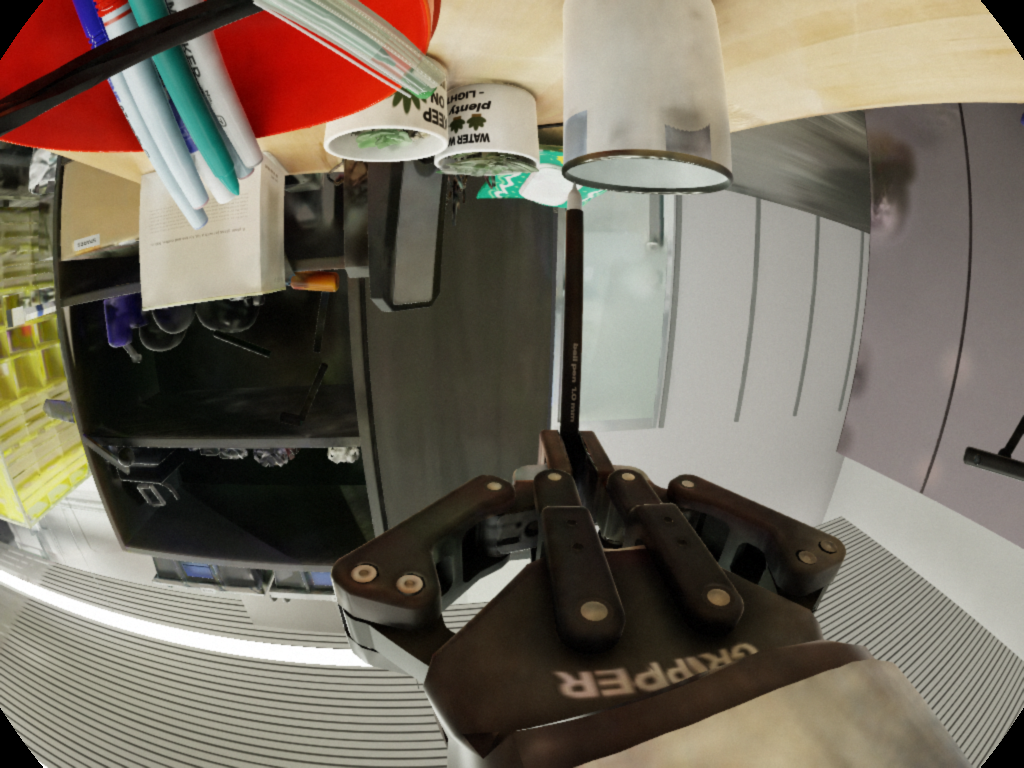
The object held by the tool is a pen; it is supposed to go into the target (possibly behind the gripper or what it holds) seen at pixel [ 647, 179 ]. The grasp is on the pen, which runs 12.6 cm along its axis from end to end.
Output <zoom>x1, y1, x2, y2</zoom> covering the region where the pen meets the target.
<zoom>360, 0, 830, 470</zoom>
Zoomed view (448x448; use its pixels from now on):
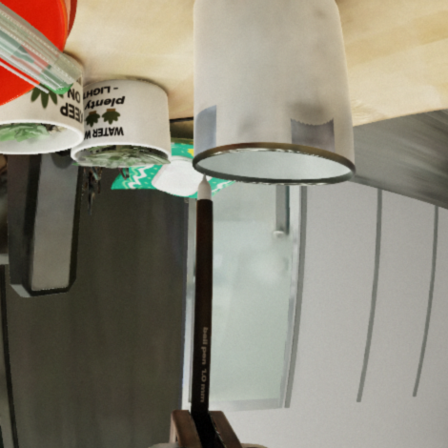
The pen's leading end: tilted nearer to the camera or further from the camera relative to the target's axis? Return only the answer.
Further
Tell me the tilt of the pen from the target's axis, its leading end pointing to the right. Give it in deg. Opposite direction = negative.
-2
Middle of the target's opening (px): x=274, y=170
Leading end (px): x=204, y=173
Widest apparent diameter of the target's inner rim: 155 px
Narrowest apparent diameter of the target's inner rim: 34 px
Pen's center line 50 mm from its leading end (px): x=203, y=278
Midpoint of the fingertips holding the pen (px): x=195, y=428
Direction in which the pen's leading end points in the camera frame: [0.04, -1.00, 0.01]
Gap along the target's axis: 2.7 mm
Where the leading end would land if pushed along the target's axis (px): x=204, y=167
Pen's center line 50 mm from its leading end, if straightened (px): x=202, y=281
